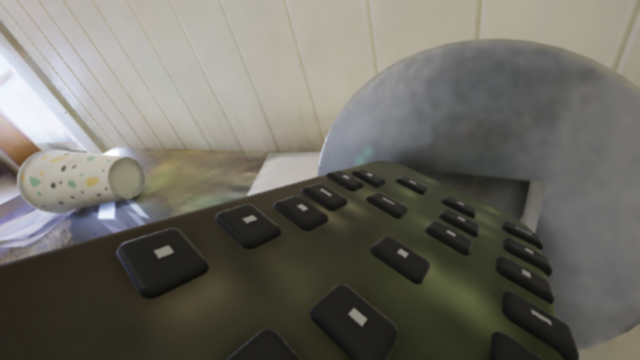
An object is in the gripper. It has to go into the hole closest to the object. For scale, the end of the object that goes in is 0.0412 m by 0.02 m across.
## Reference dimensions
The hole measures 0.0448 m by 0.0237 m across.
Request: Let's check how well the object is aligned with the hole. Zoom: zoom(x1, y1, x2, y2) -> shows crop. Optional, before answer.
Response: zoom(280, 40, 600, 360)
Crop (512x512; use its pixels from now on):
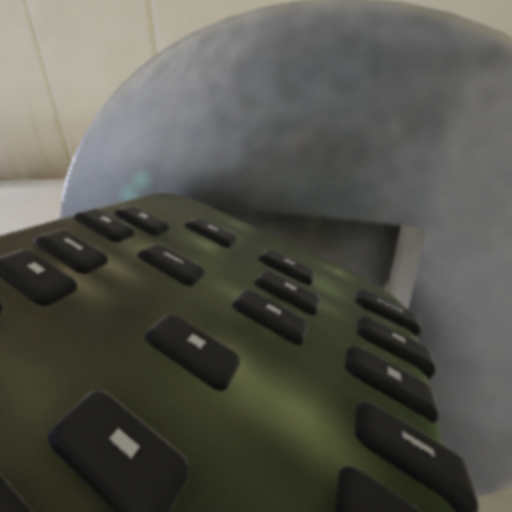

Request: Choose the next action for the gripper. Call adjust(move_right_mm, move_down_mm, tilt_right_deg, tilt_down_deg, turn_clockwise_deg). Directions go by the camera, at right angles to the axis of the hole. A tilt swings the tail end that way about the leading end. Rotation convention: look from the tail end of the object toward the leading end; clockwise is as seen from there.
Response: adjust(0.0, 0.1, 1, 0, -19)
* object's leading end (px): (250, 275)
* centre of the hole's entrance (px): (253, 272)
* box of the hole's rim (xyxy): [142, 200, 425, 356]
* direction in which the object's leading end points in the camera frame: [0.60, -0.18, 0.78]
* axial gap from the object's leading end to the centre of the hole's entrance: 2.6 mm
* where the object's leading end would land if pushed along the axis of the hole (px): (253, 271)
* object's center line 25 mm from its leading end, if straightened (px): (210, 331)
